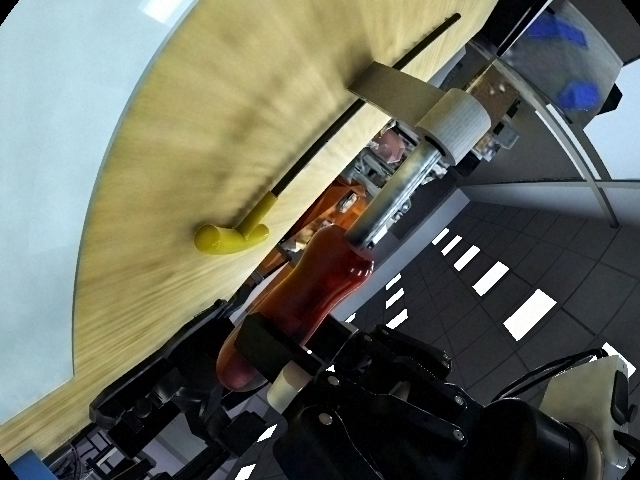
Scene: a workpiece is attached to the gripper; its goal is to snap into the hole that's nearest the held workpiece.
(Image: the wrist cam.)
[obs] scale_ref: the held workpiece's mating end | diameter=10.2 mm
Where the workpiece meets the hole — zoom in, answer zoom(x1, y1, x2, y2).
zoom(360, 110, 470, 220)
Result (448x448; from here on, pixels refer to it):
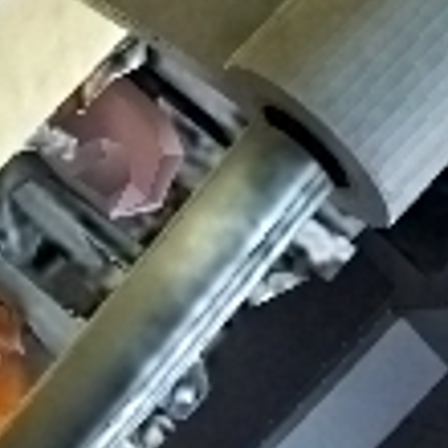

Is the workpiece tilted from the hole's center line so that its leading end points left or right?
left
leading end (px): (293, 153)
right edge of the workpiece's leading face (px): (333, 188)
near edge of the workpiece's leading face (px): (301, 144)
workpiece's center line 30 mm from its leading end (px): (99, 386)
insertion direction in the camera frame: [0.66, -0.69, -0.30]
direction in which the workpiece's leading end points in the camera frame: [0.61, -0.74, -0.30]

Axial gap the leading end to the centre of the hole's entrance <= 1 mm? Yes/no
yes
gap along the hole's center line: 0.7 mm
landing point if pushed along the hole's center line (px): (297, 148)
